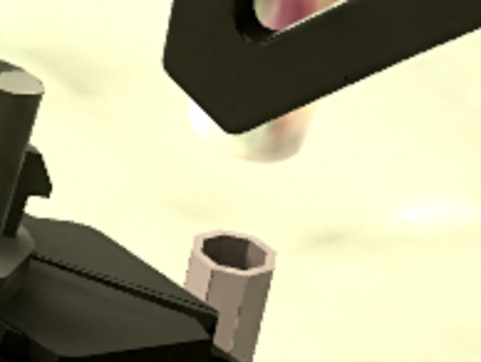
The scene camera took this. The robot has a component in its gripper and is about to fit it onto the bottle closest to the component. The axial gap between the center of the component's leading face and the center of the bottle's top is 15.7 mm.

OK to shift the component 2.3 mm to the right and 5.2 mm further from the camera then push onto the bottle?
Not yet. That move goes the wrong way. Swing the component's upper end 7° to the left and 2° further from the camera, pivoting on its bottom. Move the component 2.3 mm to the right and 5.2 mm nearer to the camera. Then push it straight on.
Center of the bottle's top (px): (234, 252)
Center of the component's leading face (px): (243, 132)
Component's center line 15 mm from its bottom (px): (278, 39)
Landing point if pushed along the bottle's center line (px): (222, 231)
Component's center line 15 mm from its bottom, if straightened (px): (265, 33)
